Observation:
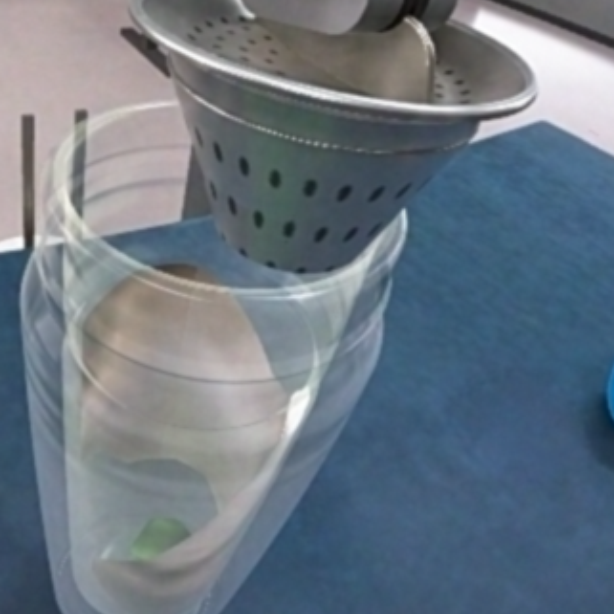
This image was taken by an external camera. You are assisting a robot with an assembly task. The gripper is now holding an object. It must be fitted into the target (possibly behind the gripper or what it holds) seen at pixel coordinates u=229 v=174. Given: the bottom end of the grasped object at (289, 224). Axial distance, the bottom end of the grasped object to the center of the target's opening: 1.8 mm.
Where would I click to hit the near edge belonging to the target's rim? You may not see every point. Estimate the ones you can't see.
(194, 279)
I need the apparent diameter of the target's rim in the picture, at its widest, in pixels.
327
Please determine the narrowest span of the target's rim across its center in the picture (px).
175
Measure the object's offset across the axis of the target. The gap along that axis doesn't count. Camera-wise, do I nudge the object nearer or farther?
farther
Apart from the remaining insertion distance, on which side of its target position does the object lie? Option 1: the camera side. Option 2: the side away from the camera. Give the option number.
1
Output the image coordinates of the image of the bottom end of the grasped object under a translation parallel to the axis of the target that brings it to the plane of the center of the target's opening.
(286, 234)
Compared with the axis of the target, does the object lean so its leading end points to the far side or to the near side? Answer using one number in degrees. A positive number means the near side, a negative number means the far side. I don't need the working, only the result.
0.9
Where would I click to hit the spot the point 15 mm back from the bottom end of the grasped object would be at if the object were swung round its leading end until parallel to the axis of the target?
(314, 121)
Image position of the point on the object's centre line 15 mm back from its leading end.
(316, 121)
